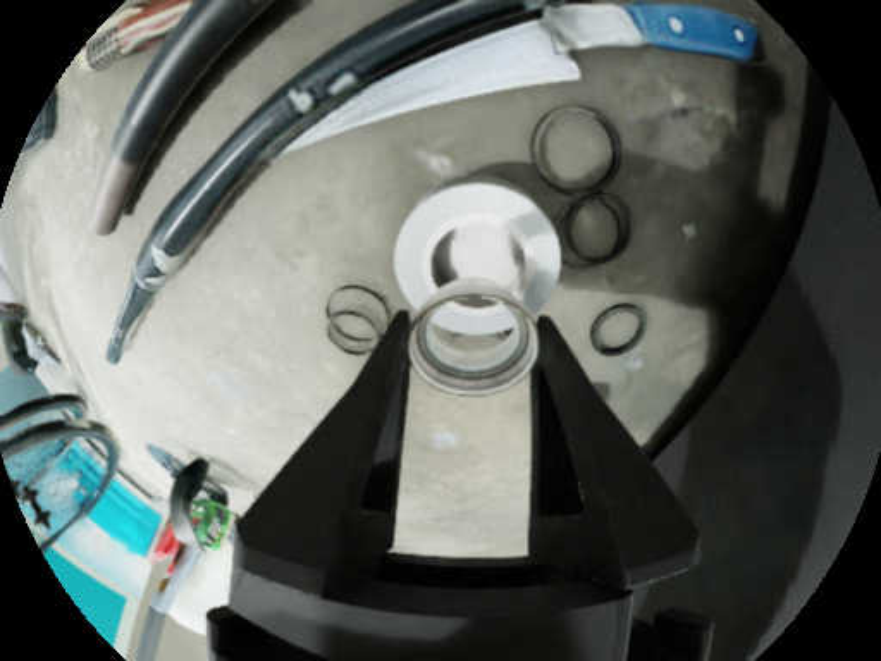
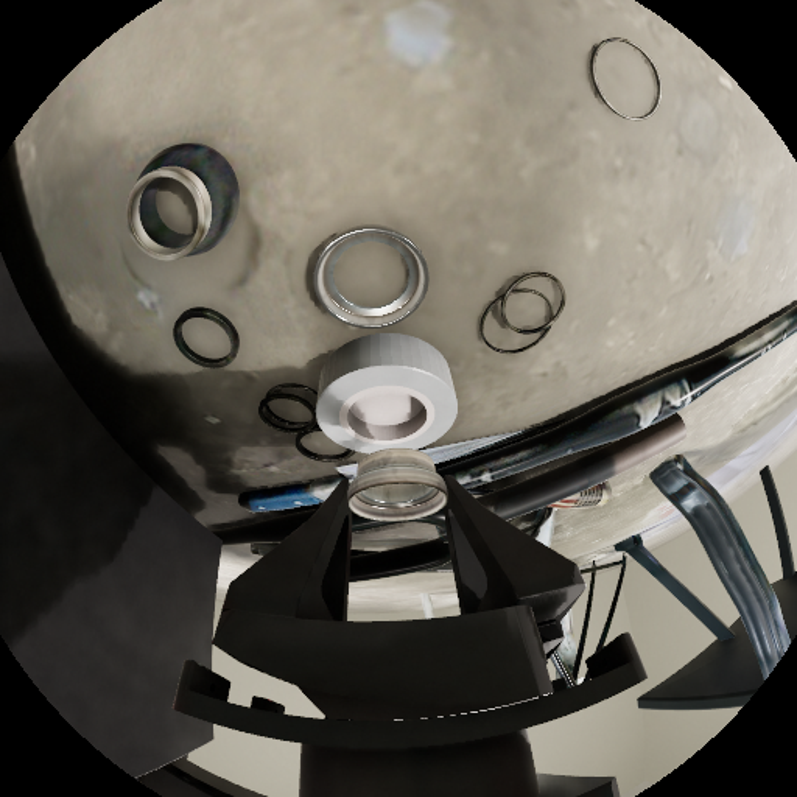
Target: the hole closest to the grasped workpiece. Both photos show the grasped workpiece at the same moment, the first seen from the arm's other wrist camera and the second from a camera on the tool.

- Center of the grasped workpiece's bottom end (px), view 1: [472, 319]
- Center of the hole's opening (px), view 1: [478, 267]
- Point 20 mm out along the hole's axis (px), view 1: [479, 291]
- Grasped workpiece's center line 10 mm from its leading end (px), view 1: [472, 337]
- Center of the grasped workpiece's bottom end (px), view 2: [395, 468]
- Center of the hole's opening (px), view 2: [387, 418]
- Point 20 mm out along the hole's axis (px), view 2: [389, 452]
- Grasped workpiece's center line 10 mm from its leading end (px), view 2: [397, 488]
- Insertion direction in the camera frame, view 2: [-0.06, -0.75, 0.65]
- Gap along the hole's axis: 31.5 mm
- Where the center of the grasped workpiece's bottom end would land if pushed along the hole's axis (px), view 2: [392, 412]
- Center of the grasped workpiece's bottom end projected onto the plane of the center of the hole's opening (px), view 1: [471, 278]

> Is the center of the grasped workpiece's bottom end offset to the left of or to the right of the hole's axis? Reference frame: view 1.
Left

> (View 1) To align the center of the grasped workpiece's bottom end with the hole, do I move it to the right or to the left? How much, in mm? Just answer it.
3.0 mm right

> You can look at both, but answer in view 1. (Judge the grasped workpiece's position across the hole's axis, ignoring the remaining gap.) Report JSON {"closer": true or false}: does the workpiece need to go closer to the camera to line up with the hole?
{"closer": true}

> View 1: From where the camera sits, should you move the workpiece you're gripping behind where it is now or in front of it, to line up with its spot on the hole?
In front
